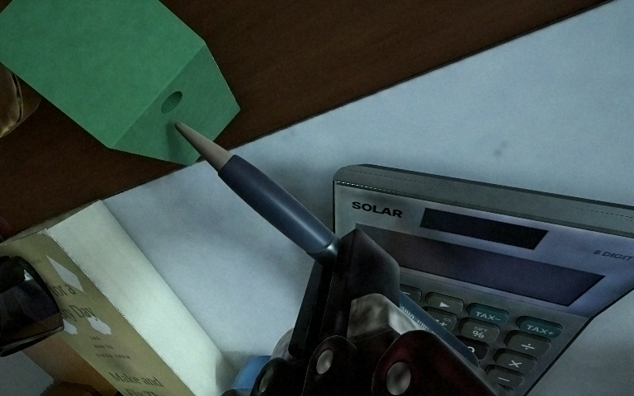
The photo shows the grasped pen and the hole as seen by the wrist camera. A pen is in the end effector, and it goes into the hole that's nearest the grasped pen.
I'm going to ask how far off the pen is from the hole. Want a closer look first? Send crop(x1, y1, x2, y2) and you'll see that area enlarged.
crop(110, 70, 250, 210)
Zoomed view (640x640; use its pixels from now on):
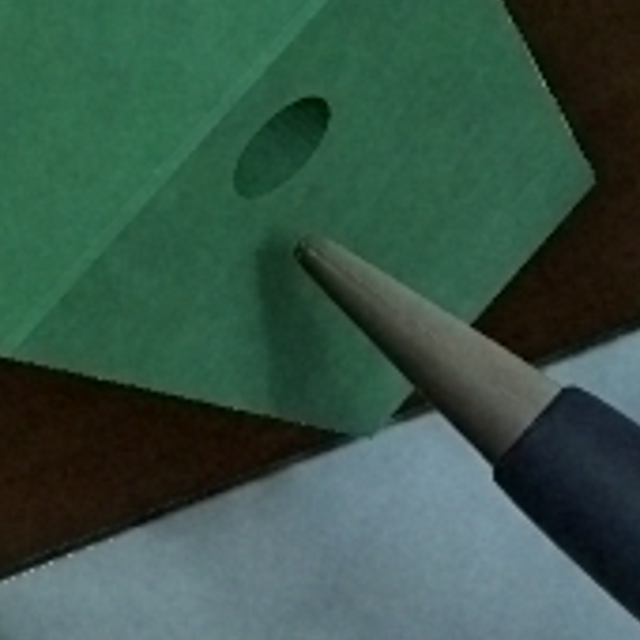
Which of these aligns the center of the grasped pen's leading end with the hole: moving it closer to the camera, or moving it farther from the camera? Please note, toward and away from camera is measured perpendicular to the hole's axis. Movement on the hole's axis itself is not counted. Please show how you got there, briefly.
Leading end at (299, 240), hole at (282, 147)
Gap along the axis ≈ 3.0 mm
Pushed straight in, it lands at (257, 205)
Its miss has a component of 20.4 px farther from the camera
Scale that way ≈ 7.68 px/mm
Offset = 20.4 / 7.68 = 2.7 mm
=> closer
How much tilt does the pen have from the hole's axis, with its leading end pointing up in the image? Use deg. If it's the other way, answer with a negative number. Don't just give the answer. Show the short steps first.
Leading end at (299, 240)
20 mm back along its center line: (570, 467)
If it were straight, that would be at (568, 464)
The difference has a component of 2.5 px down in the image
At about 16.39 px/mm, that's 2.5 / 16.39 = 0.2 mm
Its back end leans asin(0.2 / 20) = 1° that way, so its leading end points up in the image
=> 1
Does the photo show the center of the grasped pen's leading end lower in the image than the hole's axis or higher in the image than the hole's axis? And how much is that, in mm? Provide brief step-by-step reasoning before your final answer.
Leading end at (299, 240), hole at (282, 147)
Gap along the axis ≈ 3.0 mm
Pushed straight in, it lands at (257, 205)
Its miss has a component of 60.0 px down in the image
Scale that way ≈ 17.51 px/mm
Offset = 60.0 / 17.51 = 3.4 mm
=> 3.4 mm lower
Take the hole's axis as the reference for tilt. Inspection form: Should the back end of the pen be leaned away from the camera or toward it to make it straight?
The back end should be leaned 10° toward the camera.
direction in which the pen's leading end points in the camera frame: [-0.71, -0.64, -0.29]
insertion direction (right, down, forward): [-0.76, -0.65, -0.11]
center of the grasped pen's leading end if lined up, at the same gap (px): (326, 184)
